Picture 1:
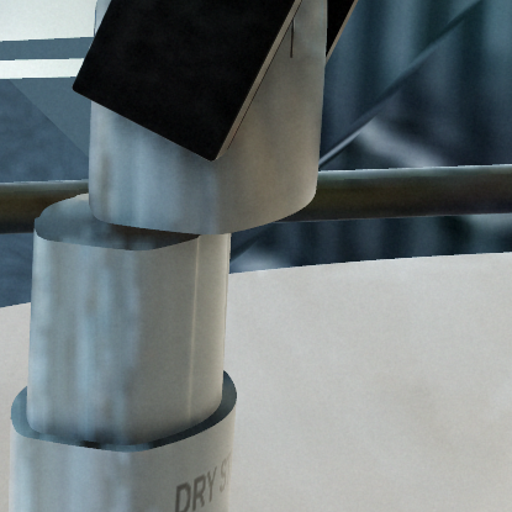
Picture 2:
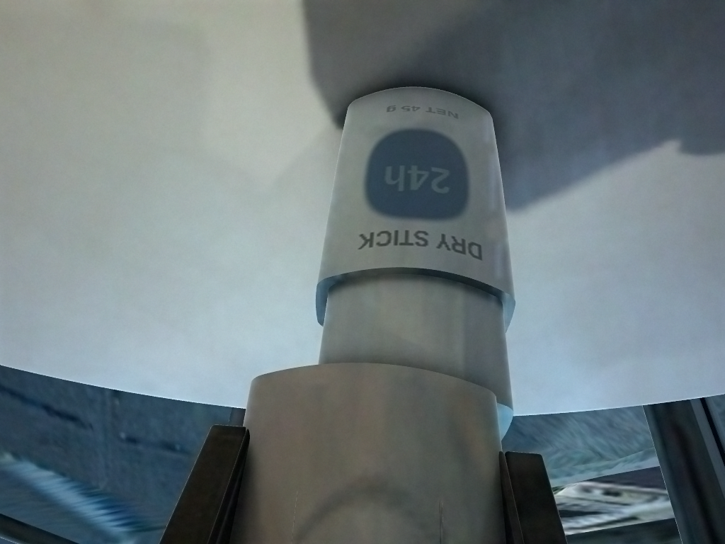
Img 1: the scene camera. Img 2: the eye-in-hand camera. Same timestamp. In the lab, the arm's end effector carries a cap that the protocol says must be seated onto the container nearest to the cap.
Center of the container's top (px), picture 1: [135, 214]
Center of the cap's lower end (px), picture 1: [203, 193]
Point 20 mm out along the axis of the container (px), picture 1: [142, 72]
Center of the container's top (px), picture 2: [410, 419]
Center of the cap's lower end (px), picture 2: [371, 407]
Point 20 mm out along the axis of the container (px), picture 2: [407, 521]
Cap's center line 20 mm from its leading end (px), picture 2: [365, 514]
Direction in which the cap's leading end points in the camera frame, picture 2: [0.06, -0.74, 0.67]
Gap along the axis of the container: 0.0023 m
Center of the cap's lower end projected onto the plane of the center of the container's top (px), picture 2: [372, 396]
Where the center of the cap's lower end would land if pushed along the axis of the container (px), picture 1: [202, 209]
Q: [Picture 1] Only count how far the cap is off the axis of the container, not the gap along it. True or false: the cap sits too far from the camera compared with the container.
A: True
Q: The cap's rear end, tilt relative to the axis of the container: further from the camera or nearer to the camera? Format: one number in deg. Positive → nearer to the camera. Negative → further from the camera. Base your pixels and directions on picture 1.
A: +1.2
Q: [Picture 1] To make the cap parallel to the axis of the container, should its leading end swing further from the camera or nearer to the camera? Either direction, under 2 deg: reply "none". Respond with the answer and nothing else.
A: none
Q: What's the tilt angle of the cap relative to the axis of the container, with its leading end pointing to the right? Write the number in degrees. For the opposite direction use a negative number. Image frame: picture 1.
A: 0.0
